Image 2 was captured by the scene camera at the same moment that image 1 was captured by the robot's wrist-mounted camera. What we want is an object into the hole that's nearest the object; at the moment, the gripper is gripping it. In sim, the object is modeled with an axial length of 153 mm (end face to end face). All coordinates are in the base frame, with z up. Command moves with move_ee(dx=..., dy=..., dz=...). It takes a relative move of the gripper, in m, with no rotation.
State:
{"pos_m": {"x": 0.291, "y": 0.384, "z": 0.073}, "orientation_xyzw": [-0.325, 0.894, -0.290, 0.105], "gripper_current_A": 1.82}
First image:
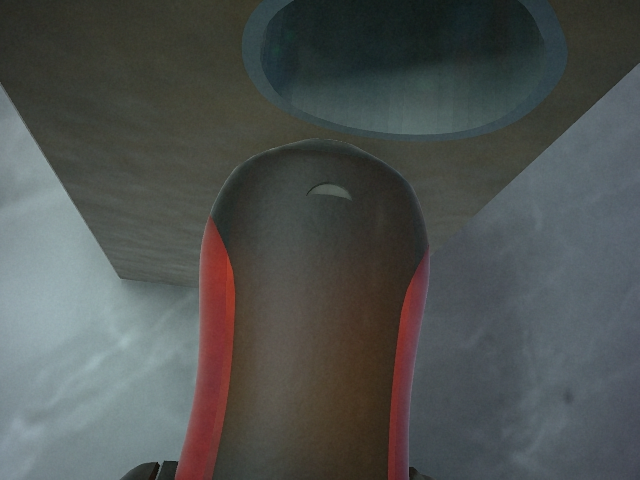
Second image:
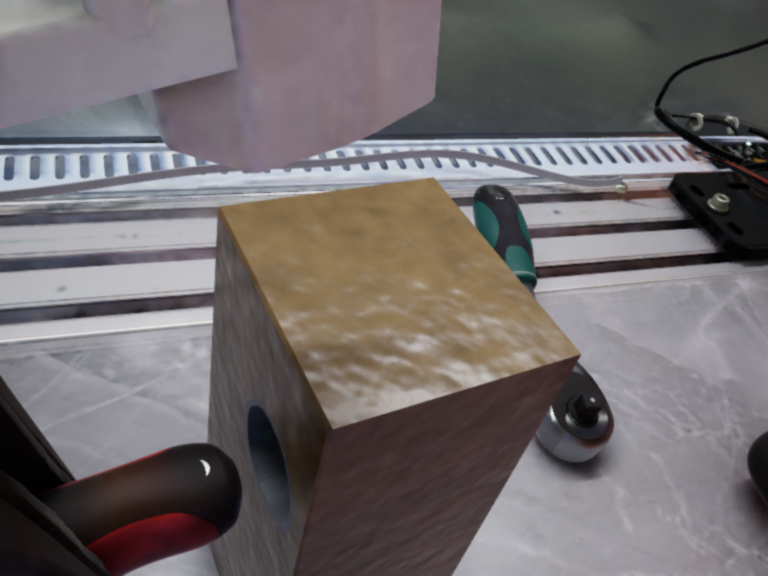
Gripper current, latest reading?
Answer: 1.82 A
